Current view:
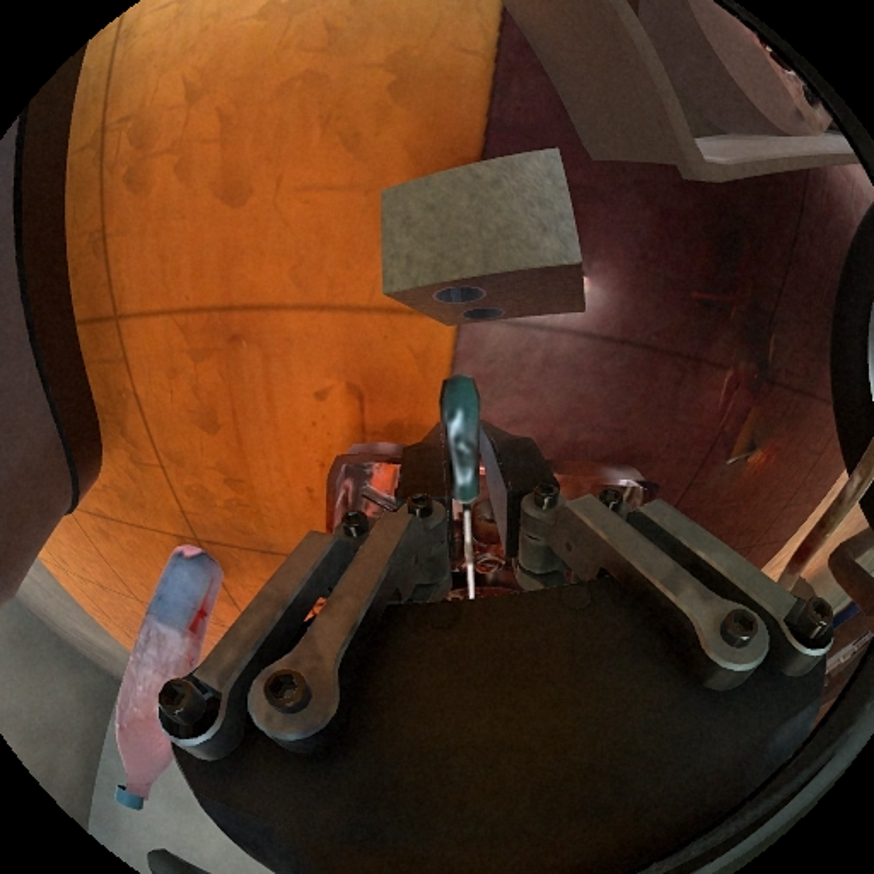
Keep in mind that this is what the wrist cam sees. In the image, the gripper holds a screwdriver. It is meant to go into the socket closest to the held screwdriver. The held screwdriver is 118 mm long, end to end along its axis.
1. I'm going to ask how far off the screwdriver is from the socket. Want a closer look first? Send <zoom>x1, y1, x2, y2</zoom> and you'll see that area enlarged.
<zoom>290, 190, 650, 550</zoom>
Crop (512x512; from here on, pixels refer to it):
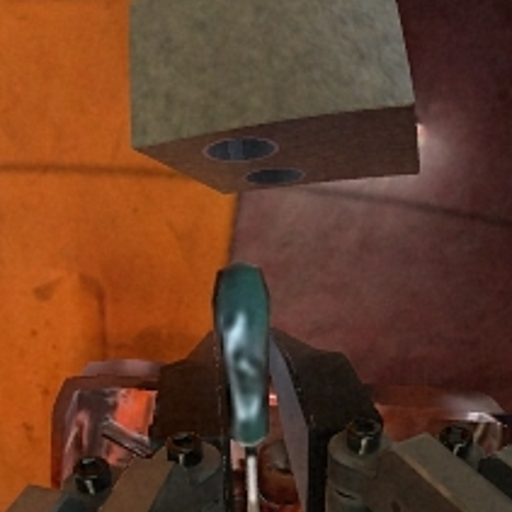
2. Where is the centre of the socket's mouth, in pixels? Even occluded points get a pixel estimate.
(240, 150)
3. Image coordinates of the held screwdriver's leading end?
(238, 259)
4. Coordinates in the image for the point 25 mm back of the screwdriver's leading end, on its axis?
(245, 356)
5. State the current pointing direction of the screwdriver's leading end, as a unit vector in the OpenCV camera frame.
[-0.07, -0.99, -0.15]
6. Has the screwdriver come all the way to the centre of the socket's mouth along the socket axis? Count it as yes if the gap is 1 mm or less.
No
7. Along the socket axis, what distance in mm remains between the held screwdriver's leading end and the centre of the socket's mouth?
27.5 mm
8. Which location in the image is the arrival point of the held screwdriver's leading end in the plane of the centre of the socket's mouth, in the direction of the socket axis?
(232, 155)
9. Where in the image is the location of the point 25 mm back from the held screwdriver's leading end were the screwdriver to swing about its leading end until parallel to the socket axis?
(243, 358)
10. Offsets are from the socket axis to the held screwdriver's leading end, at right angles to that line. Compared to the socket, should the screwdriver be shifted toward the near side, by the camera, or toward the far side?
Toward the near side, 3.7 mm.
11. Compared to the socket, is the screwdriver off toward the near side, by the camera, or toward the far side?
Toward the far side, 3.7 mm.
